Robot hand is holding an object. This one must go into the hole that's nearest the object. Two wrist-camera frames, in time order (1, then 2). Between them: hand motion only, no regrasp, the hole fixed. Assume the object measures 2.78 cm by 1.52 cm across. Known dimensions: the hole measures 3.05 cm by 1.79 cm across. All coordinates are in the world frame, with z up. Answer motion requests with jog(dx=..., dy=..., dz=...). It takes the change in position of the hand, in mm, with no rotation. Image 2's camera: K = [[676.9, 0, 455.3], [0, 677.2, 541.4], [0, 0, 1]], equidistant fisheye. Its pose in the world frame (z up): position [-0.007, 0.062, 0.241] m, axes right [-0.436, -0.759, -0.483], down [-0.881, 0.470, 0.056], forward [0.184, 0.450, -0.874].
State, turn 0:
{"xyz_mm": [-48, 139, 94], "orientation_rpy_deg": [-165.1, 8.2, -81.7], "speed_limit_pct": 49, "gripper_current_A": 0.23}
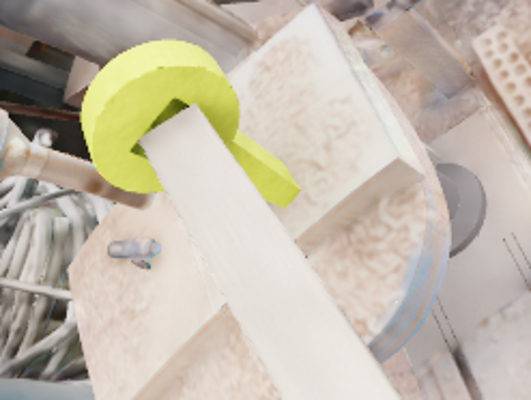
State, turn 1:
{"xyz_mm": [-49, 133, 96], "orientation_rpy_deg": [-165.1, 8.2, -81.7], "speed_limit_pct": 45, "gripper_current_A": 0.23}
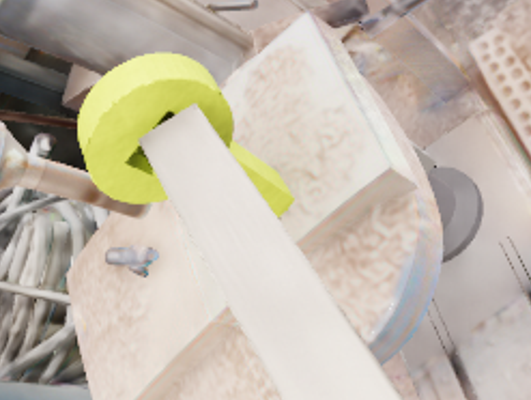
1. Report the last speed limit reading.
45%
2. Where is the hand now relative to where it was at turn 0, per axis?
[-1, -6, 2]
